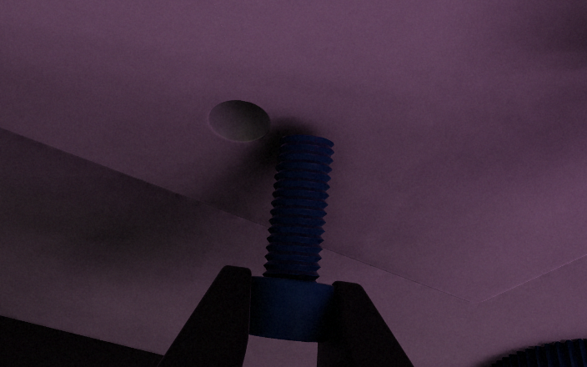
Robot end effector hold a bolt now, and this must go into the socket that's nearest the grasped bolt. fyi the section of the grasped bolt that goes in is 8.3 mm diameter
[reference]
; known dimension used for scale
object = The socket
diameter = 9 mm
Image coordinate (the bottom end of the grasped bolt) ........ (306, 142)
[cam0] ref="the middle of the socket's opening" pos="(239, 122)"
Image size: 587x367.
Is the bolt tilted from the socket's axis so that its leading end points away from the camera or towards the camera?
Towards

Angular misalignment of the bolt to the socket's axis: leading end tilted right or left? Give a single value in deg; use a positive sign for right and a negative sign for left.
3

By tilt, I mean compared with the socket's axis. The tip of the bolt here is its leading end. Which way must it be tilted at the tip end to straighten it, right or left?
left
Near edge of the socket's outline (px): (239, 101)
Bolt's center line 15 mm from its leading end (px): (295, 243)
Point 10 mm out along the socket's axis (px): (233, 176)
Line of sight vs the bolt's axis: 76°
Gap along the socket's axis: 3.2 mm
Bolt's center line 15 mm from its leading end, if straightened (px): (304, 229)
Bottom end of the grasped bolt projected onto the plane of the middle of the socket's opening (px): (307, 125)
